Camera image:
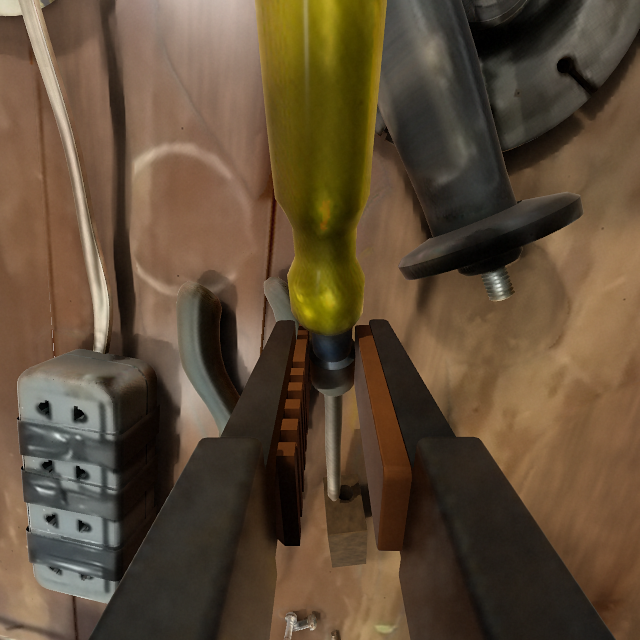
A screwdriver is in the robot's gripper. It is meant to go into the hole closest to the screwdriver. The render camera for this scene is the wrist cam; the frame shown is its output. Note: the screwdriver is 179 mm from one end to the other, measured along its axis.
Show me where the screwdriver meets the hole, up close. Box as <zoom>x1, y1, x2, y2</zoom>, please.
<zoom>300, 450, 400, 550</zoom>
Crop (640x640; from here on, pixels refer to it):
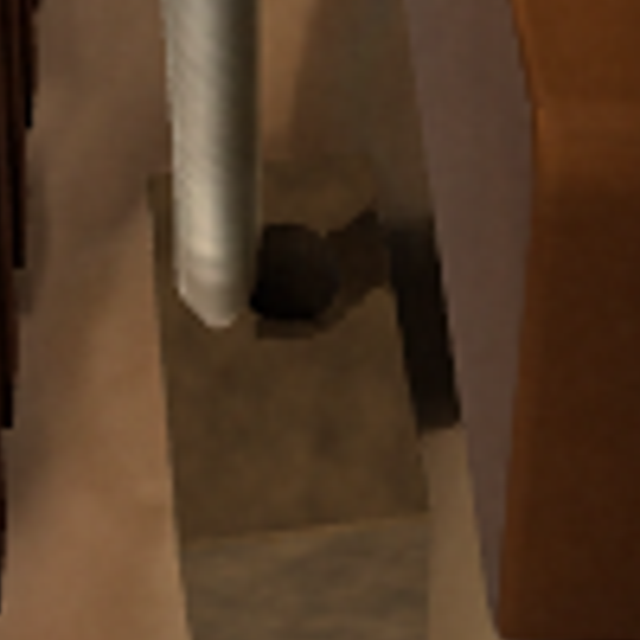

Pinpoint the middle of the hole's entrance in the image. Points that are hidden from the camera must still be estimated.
[284, 273]

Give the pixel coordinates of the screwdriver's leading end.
[217, 313]

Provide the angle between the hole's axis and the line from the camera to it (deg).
24

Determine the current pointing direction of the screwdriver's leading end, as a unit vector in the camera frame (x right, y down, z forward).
[0.02, 0.76, 0.65]

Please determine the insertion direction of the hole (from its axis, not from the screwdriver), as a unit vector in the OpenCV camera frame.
[0.07, 0.79, 0.61]

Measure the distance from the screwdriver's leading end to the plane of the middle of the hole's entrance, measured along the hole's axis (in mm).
7.0

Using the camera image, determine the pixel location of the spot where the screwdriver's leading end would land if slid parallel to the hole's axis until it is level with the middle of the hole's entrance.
[222, 363]

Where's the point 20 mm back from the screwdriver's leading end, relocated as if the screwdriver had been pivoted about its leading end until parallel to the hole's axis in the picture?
[200, 147]

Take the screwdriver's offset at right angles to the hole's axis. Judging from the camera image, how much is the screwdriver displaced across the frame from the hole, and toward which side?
4.4 mm toward the left

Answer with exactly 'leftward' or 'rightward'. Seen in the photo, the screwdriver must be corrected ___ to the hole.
rightward

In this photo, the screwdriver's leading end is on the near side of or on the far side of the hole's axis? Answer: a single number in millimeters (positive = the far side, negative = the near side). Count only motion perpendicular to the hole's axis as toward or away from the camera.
-5.2

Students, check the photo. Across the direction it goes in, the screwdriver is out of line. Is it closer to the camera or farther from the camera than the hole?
Closer

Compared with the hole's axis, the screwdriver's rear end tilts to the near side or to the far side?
Near side

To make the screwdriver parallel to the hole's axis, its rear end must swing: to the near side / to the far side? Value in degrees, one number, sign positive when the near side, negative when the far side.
-3

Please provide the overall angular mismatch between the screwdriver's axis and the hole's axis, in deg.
4
